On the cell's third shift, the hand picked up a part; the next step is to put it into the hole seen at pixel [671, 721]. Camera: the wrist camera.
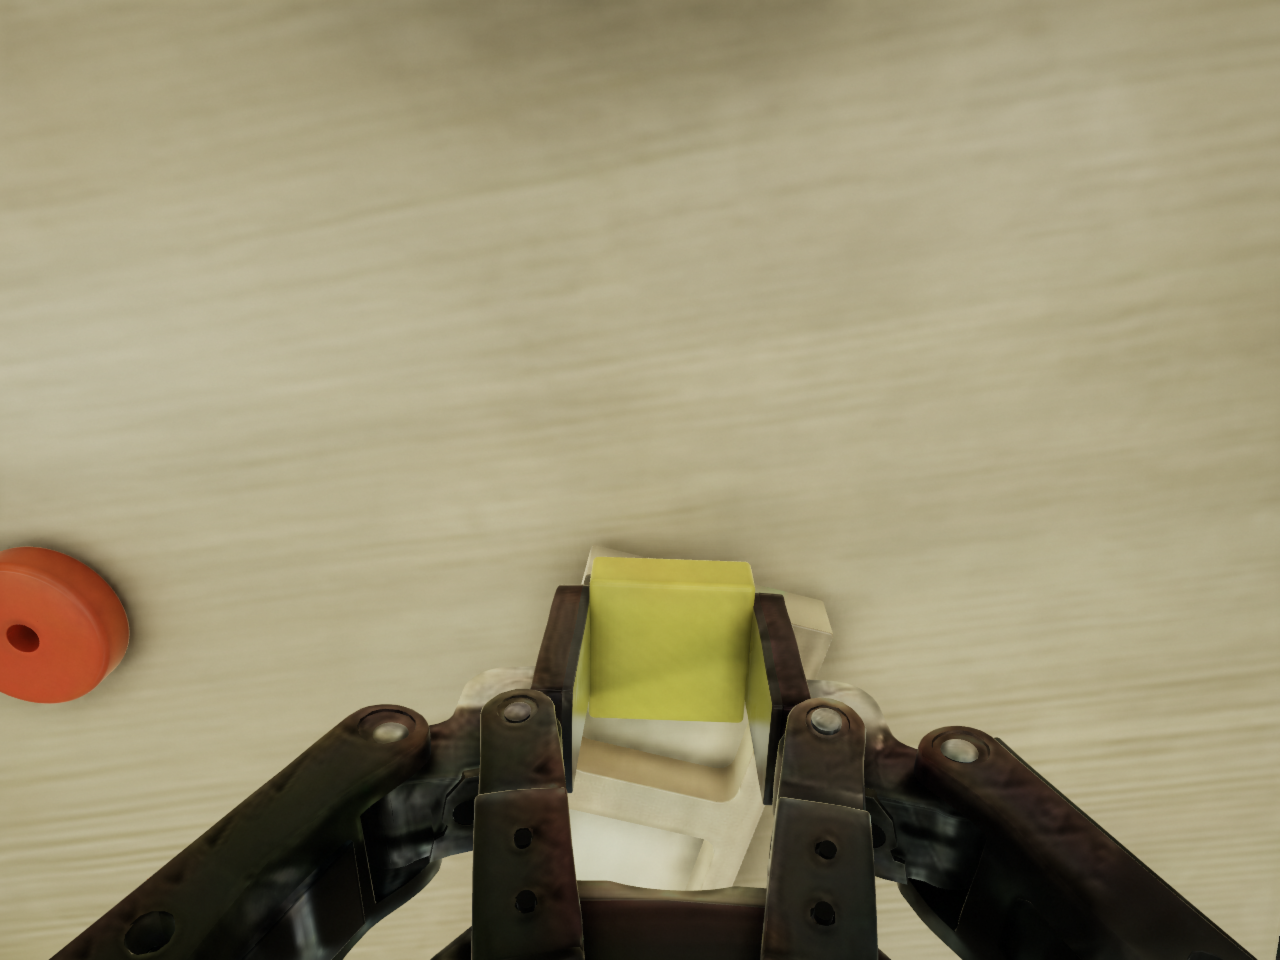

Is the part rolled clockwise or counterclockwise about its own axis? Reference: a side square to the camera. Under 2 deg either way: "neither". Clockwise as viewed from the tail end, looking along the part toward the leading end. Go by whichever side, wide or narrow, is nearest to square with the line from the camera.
Clockwise
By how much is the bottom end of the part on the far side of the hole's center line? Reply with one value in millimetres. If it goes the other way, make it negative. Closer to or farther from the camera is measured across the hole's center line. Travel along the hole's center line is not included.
-26.7
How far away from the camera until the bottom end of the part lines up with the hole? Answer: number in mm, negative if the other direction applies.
+26.7
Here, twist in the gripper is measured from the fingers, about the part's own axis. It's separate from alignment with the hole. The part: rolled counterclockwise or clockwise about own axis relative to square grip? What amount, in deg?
Clockwise, 1 deg
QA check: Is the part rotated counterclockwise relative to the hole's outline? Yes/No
Yes
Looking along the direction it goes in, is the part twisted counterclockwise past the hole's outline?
Yes.
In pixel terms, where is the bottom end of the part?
[668, 625]
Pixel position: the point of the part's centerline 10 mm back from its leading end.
[669, 653]
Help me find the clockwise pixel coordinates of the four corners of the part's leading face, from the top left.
[593, 554], [750, 559], [738, 692], [591, 687]
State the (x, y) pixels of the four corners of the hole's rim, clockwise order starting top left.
[605, 627], [785, 670], [732, 806], [565, 768]
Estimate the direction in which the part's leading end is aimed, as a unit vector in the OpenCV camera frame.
[0.02, -0.38, 0.92]
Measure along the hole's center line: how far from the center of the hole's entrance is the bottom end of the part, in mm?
3.2 mm
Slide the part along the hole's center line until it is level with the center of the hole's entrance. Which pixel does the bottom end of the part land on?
[668, 617]
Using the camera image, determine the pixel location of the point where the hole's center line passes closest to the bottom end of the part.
[671, 730]
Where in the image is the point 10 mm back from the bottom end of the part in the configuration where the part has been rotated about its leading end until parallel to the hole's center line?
[668, 653]
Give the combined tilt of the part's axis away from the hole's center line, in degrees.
1 deg
